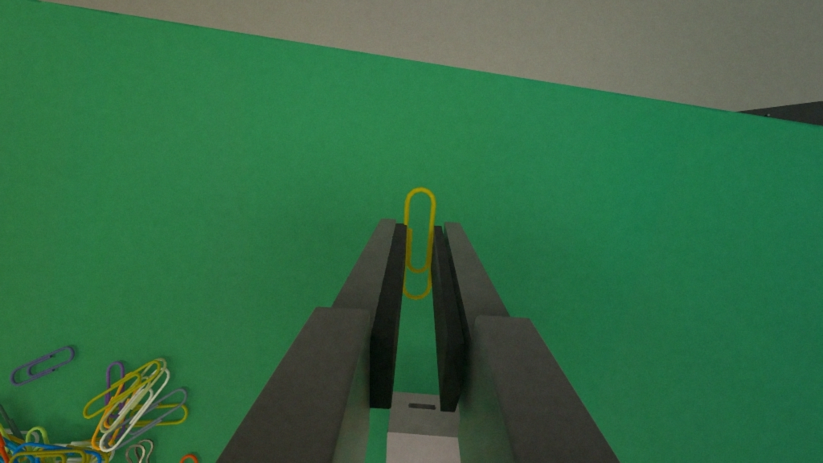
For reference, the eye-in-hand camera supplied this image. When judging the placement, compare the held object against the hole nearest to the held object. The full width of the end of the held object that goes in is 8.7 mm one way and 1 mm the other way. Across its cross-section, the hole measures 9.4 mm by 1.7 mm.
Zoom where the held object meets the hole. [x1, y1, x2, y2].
[310, 140, 600, 430]
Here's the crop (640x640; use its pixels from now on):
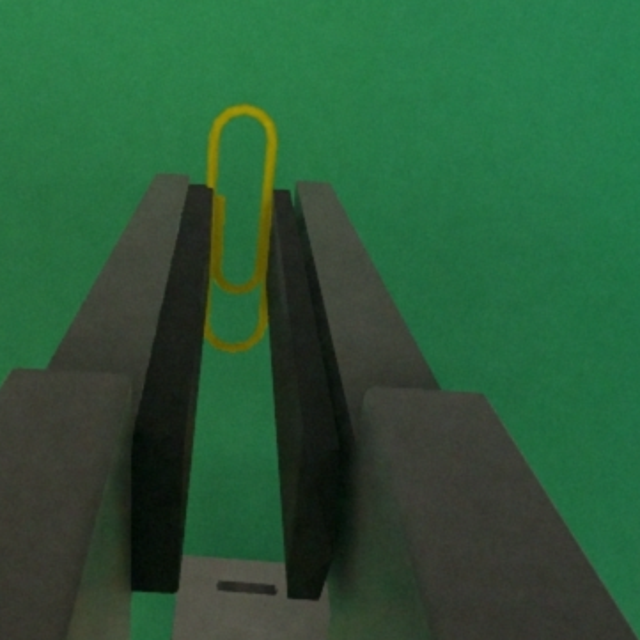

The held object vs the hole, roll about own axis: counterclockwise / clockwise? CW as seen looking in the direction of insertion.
Counterclockwise

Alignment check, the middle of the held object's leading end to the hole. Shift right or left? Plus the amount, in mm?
Right, 4.9 mm

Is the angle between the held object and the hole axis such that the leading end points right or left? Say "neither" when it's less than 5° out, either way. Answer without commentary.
neither

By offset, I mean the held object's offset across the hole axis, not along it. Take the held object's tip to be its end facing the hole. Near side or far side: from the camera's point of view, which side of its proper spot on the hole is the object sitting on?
Far side
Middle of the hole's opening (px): [246, 587]
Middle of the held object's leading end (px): [231, 352]
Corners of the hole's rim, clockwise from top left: [216, 580], [277, 585], [278, 595], [215, 590]
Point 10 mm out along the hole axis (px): [251, 539]

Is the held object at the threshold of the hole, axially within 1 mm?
No
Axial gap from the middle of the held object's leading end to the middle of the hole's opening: 41.1 mm
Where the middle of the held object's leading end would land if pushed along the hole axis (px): [215, 576]
